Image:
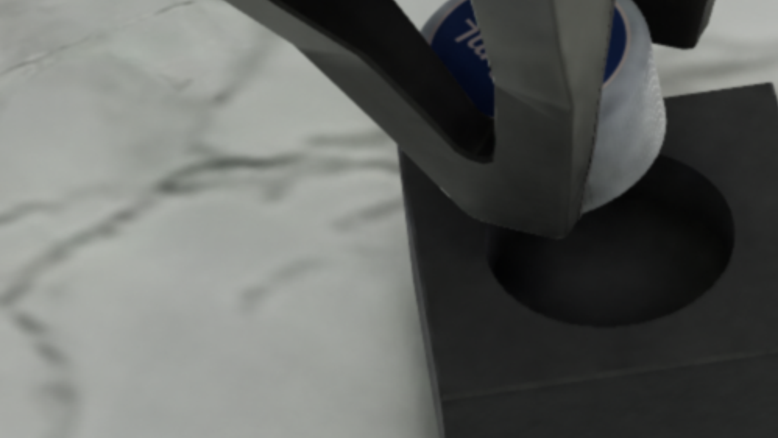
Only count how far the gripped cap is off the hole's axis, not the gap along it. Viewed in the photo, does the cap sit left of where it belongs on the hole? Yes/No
Yes
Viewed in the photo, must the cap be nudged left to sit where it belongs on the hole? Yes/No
No
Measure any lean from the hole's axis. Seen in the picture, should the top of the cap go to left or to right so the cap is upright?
right
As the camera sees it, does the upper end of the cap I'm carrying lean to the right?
No
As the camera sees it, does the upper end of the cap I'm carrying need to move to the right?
Yes
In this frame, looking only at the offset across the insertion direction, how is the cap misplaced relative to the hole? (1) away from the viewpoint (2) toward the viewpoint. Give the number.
1
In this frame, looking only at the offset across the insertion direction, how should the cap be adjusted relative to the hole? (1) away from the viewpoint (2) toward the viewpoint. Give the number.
2
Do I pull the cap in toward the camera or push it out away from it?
Pull it in toward the camera, 5 mm.
